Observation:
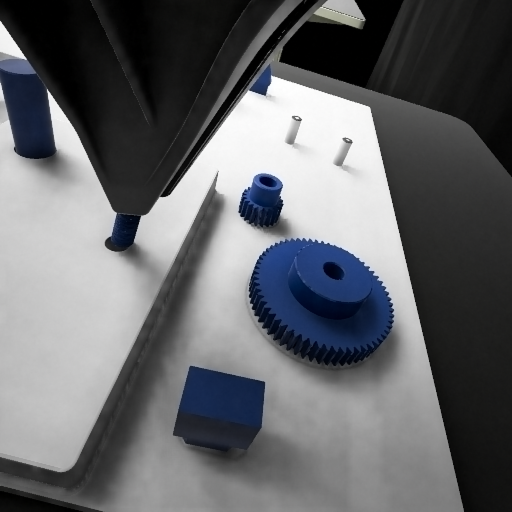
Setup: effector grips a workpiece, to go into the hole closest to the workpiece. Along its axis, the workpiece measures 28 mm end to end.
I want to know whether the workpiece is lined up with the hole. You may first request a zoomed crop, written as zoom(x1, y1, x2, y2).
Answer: zoom(80, 180, 180, 280)
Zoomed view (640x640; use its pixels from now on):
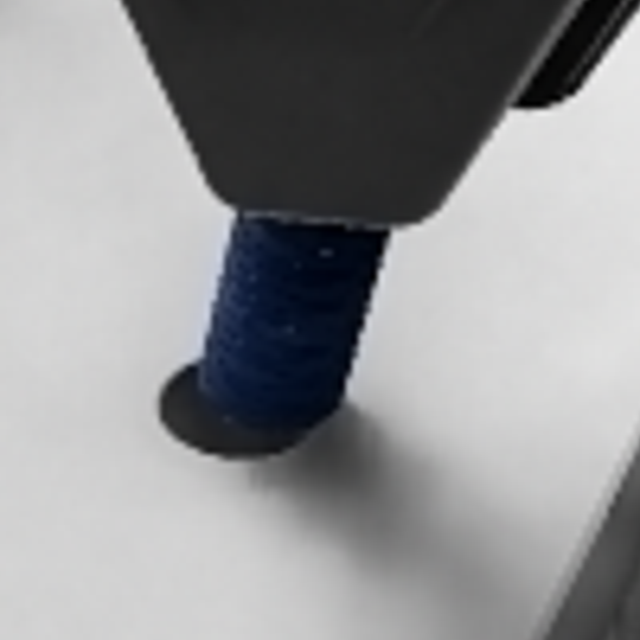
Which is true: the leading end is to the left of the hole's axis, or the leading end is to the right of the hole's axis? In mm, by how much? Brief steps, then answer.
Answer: Leading end at (271, 383), hole at (241, 403)
Gap along the axis ≈ 1.9 mm
Pushed straight in, it lands at (271, 406)
Its miss has a component of 29.7 px right
Scale that way ≈ 17.9 px/mm
Offset = 29.7 / 17.9 = 1.7 mm
Final answer: 1.7 mm right
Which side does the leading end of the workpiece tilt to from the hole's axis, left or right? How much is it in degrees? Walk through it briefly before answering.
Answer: Leading end at (271, 383)
10 mm back along its center line: (301, 269)
If it were straight, that would be at (269, 253)
The difference has a component of 31.5 px right
At about 18.88 px/mm, that's 31.5 / 18.88 = 1.7 mm
Its upper end leans asin(1.7 / 10) = 10° that way, so its leading end points left
Final answer: 10° left
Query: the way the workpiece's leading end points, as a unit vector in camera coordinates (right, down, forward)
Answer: [-0.42, 0.62, 0.67]
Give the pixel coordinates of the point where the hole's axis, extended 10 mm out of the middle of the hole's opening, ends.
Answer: (238, 275)
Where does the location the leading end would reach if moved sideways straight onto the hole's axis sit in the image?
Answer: (241, 380)
